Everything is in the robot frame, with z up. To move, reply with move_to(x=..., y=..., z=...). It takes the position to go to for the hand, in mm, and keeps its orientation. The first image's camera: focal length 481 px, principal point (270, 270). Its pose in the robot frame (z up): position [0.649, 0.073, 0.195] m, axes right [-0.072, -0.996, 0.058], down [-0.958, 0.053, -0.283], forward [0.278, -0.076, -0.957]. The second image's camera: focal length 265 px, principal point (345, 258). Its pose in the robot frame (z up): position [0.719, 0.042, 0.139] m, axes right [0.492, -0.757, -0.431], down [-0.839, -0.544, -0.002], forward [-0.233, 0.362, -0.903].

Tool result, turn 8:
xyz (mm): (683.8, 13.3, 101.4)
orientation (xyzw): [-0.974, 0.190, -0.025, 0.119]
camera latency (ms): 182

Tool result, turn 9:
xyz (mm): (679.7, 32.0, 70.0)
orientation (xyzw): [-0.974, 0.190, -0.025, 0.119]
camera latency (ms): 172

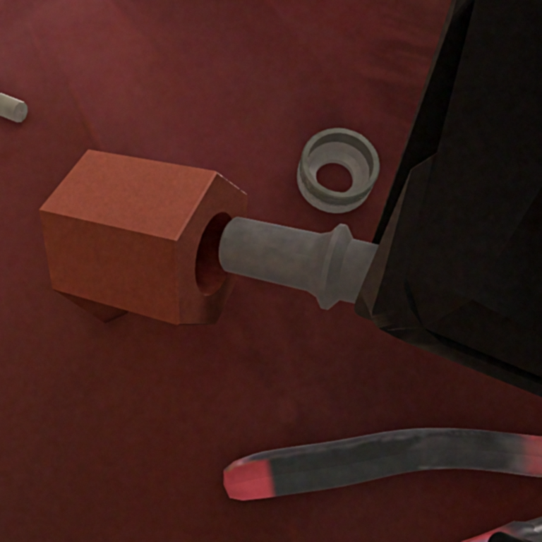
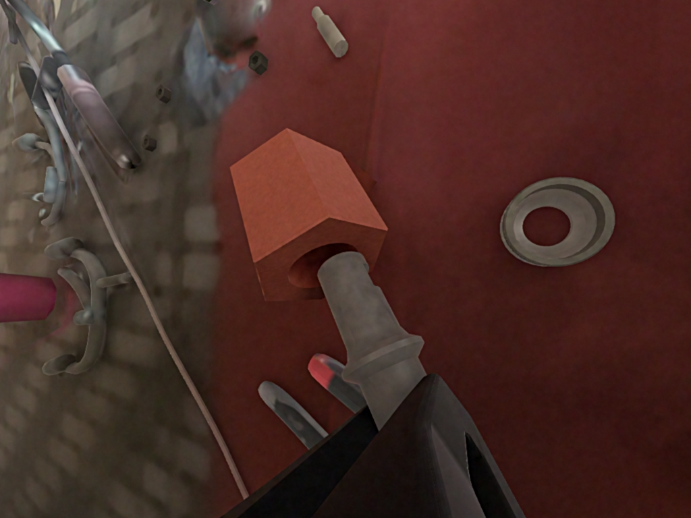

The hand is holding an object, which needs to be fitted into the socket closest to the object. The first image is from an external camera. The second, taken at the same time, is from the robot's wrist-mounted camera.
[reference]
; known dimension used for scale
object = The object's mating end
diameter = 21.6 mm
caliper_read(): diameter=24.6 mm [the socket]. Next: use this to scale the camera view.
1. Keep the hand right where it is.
move_to(x=679.7, y=32.0, z=70.0)
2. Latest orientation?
[-0.974, 0.190, -0.025, 0.119]
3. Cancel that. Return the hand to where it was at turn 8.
move_to(x=683.8, y=13.3, z=101.4)
